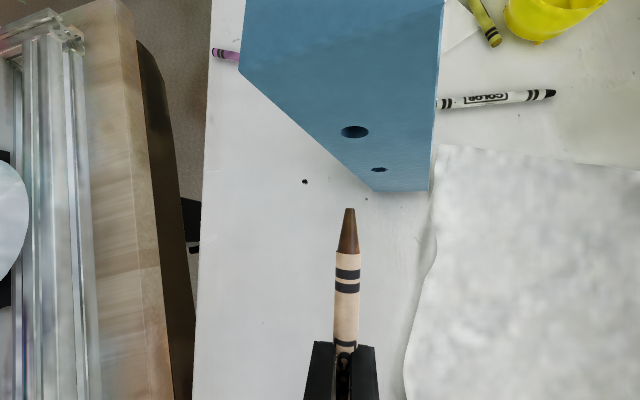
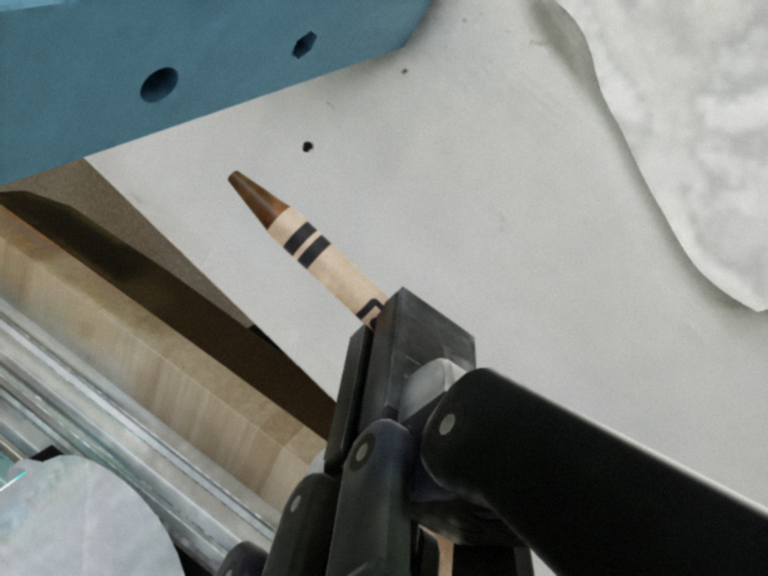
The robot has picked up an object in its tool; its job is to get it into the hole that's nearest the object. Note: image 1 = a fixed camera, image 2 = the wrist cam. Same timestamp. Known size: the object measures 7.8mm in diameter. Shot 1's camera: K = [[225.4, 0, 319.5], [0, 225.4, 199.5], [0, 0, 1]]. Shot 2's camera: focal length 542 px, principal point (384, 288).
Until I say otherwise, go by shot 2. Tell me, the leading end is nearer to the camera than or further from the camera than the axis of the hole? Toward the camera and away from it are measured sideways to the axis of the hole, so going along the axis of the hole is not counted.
Nearer
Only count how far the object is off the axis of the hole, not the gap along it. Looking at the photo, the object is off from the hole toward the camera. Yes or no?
Yes
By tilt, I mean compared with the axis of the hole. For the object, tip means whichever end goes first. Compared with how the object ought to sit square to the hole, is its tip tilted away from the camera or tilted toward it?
Toward it
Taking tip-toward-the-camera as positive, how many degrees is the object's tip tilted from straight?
6 degrees
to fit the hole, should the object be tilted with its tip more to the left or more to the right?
right
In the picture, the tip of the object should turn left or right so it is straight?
right
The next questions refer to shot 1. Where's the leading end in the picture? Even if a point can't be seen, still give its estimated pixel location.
(350, 208)
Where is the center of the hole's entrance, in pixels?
(354, 132)
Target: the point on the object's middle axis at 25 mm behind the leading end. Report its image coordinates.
(347, 287)
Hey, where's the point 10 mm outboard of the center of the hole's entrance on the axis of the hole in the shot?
(353, 161)
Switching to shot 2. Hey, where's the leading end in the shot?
(232, 174)
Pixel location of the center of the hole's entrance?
(159, 85)
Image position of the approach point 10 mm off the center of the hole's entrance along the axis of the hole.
(190, 118)
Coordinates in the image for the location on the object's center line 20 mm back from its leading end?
(301, 240)
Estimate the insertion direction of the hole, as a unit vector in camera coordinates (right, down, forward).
[-0.68, -0.73, 0.05]
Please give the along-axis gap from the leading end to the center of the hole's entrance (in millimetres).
26.1 mm
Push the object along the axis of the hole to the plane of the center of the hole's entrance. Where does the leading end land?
(151, 86)
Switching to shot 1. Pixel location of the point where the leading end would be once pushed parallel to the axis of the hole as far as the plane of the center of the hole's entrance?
(353, 129)
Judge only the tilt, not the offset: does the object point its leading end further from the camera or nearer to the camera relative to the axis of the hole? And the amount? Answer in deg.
Nearer, 7°
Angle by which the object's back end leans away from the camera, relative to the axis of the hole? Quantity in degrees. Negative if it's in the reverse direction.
+7
